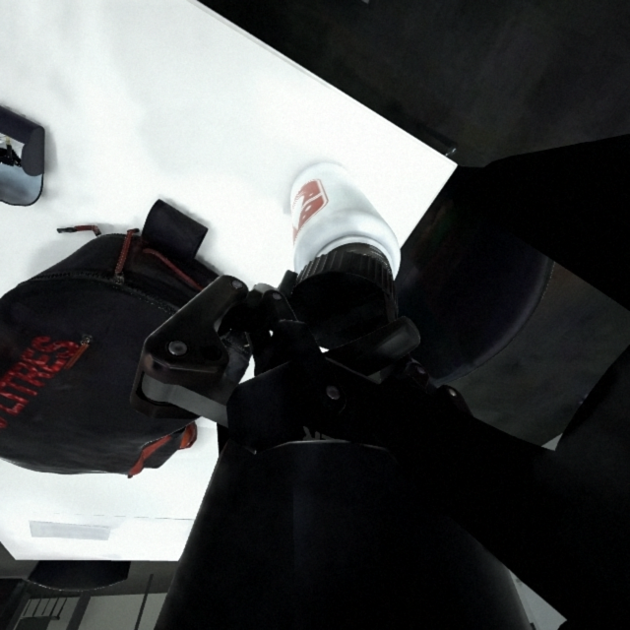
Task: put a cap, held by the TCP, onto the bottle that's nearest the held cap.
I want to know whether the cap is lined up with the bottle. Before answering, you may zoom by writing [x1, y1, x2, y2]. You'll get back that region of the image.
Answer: [240, 200, 430, 390]
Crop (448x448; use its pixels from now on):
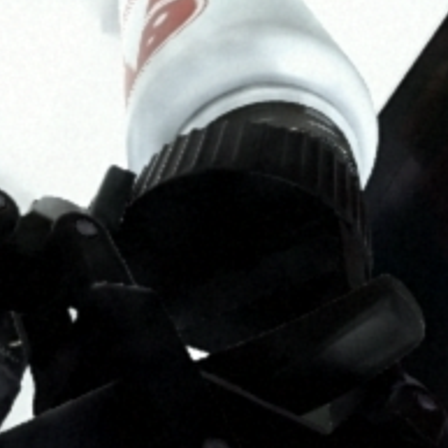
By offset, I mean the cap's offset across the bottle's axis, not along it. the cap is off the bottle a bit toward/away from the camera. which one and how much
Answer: toward, 9.4 mm
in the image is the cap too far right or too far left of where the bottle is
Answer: too far left
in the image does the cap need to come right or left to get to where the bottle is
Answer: right
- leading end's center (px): (246, 224)
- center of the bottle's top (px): (272, 210)
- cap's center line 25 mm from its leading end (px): (235, 283)
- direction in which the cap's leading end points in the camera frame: [0.19, -0.68, 0.71]
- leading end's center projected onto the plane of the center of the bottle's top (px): (238, 195)
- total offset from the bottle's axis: 12.8 mm
